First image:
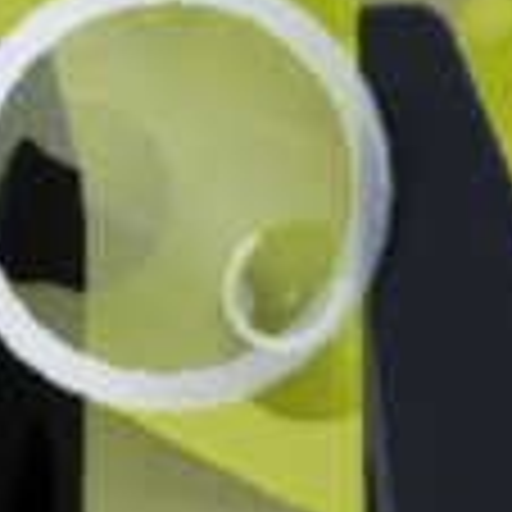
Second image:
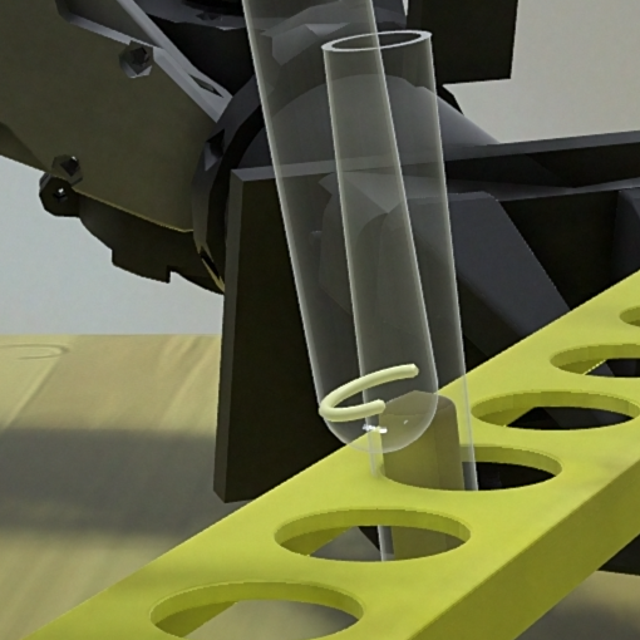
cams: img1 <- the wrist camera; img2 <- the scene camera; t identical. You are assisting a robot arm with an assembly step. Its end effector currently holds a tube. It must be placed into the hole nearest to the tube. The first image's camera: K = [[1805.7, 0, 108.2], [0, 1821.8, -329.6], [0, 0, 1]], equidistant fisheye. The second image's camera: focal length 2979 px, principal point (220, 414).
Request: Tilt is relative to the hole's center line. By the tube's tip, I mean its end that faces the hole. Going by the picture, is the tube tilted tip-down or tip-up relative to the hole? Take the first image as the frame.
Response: tip-up

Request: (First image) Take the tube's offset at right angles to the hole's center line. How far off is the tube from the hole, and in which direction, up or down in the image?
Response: 2.1 mm up

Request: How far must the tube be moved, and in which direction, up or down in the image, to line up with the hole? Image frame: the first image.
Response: 2.1 mm down

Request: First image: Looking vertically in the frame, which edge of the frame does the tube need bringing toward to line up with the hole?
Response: The bottom edge

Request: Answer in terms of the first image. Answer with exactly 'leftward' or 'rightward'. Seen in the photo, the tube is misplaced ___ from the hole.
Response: leftward

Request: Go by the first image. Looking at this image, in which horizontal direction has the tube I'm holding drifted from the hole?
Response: To the left.

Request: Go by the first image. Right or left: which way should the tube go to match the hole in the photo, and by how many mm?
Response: Right, 1.6 mm

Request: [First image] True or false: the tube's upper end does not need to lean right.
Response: true
